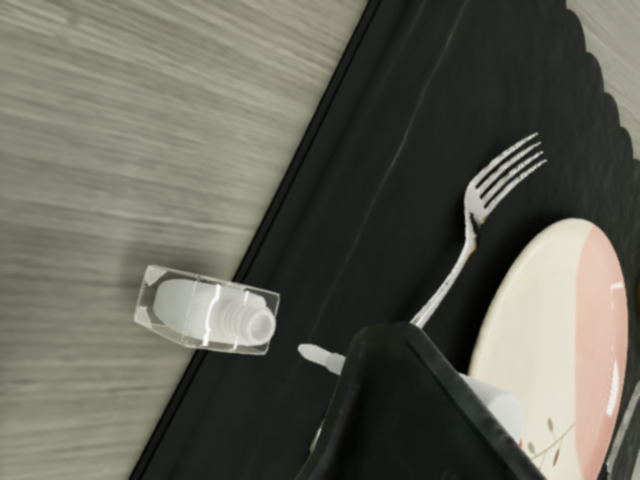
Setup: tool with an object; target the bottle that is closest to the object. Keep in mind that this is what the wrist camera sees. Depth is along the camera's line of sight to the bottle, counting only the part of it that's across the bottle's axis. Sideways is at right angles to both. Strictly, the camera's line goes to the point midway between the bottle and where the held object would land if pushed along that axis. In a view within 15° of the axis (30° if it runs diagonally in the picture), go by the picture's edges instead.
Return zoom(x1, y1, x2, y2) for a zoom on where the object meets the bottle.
zoom(140, 210, 350, 420)
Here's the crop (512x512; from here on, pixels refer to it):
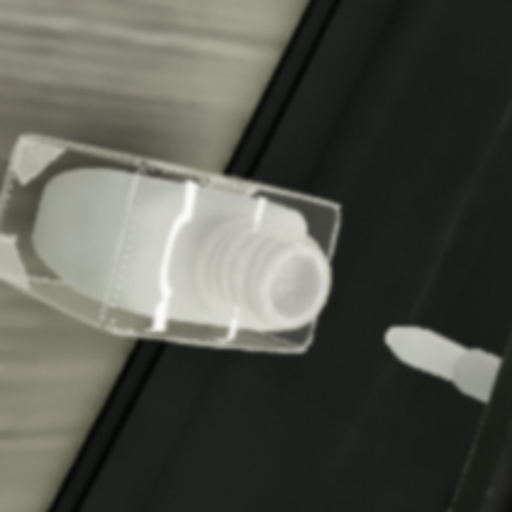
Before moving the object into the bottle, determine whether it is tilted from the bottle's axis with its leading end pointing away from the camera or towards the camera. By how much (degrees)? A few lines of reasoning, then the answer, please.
Leading end at [394, 336]
10 mm back along its center line: [456, 364]
If it were straight, that would be at [462, 360]
The difference has a component of 4.1 px towards the camera
At about 7.04 px/mm, that's 4.1 / 7.04 = 0.6 mm
Its rear end leans asin(0.6 / 10) = 3° that way, so its leading end points away from the camera
Answer: Away, 3 degrees
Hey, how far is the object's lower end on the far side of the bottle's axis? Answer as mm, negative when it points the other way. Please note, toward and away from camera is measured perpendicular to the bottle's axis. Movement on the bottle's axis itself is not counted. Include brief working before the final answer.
Leading end at [394, 336], bottle at [297, 286]
Gap along the axis ≈ 21.1 mm
Pushed straight in, it lands at [271, 292]
Its miss has a component of 22.3 px towards the camera
Scale that way ≈ 6.78 px/mm
Offset = 22.3 / 6.78 = 3.3 mm
Answer: -3.3
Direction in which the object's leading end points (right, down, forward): [-0.62, -0.13, 0.77]
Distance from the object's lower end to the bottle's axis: 3.7 mm
